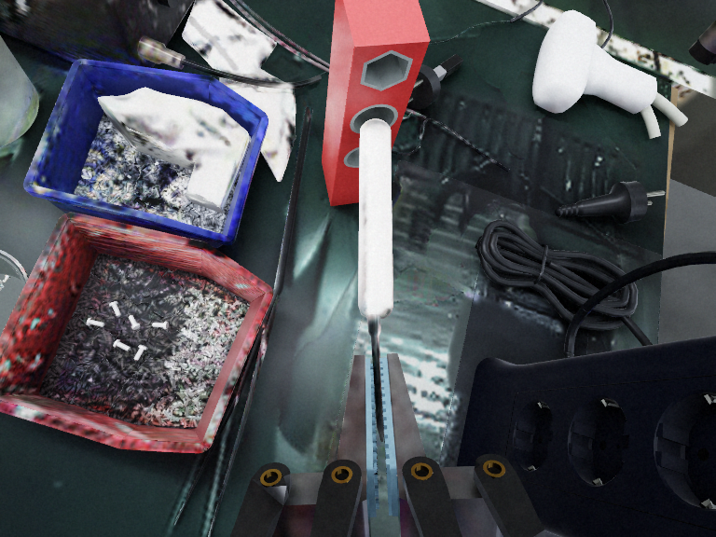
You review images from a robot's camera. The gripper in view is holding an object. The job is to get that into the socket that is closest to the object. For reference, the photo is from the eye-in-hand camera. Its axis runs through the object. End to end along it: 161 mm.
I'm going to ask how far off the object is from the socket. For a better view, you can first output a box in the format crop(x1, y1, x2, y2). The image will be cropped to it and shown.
crop(290, 60, 460, 230)
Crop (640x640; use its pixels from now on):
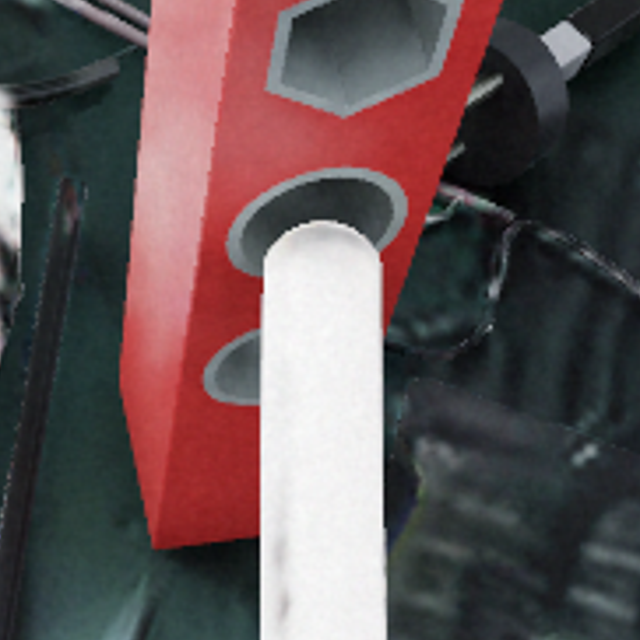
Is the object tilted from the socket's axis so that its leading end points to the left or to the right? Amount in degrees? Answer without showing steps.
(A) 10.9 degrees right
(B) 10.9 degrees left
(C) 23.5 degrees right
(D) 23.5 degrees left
A
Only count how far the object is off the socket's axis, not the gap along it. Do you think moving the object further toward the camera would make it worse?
No
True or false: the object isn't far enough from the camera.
False
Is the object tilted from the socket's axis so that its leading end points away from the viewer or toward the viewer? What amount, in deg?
Away, 5.9 degrees
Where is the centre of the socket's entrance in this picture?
x=316, y=227
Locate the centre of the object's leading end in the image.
x=320, y=249
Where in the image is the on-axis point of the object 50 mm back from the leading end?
x=324, y=555
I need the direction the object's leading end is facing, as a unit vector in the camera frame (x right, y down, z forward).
[0.00, -0.94, 0.34]
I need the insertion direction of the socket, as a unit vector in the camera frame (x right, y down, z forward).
[-0.20, -0.94, 0.28]
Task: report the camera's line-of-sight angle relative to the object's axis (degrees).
52.4 degrees
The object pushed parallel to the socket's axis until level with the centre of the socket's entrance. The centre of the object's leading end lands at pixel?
x=317, y=233
